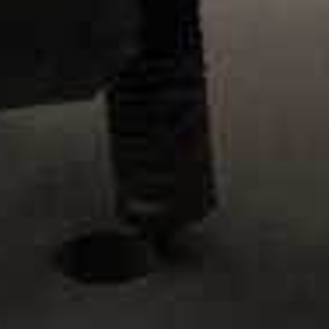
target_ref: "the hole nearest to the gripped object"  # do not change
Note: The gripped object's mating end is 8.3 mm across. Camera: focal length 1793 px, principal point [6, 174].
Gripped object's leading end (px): [166, 209]
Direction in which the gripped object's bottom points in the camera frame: [0.12, 0.90, 0.41]
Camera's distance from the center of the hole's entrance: 14.6 cm
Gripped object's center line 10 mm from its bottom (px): [155, 96]
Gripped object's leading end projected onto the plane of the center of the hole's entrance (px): [166, 241]

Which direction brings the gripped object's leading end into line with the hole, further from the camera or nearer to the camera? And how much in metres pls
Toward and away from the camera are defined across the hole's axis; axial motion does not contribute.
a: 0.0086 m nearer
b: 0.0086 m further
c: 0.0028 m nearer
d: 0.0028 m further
c

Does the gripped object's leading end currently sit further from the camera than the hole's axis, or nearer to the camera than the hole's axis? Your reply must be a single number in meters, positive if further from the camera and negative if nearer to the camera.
0.0028
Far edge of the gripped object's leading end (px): [166, 187]
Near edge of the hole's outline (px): [104, 283]
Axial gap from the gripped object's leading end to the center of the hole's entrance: 0.0030 m
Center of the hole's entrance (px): [104, 257]

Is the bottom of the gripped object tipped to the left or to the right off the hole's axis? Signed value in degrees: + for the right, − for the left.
6

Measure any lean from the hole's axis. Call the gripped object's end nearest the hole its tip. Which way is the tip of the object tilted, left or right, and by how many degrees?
Right, 6 degrees
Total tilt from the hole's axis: 6°
